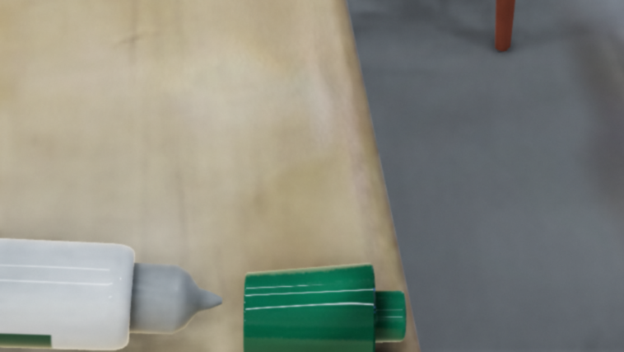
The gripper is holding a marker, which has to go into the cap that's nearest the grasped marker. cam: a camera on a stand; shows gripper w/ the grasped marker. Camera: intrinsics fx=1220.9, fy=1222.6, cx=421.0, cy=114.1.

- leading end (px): (222, 300)
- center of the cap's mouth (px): (244, 317)
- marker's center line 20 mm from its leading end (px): (100, 296)
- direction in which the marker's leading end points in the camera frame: [0.98, 0.07, 0.21]
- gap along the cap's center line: 0.39 cm
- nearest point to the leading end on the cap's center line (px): (221, 317)
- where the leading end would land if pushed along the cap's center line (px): (245, 300)

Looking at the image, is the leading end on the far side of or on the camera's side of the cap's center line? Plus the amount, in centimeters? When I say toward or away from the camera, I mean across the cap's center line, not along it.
Can't tell exactly from this view: probably between 1.40 cm to the camera's side and 0.70 cm to the far side. A closer look or another angle would help.

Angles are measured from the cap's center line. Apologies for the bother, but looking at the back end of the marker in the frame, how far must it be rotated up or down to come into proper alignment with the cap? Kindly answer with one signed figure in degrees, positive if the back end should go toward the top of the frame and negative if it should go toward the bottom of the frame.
-2°

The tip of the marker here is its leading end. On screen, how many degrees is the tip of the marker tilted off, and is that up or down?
2°, down

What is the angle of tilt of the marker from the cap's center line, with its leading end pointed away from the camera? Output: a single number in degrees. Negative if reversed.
6

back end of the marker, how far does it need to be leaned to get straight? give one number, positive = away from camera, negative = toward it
+6°
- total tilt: 7°
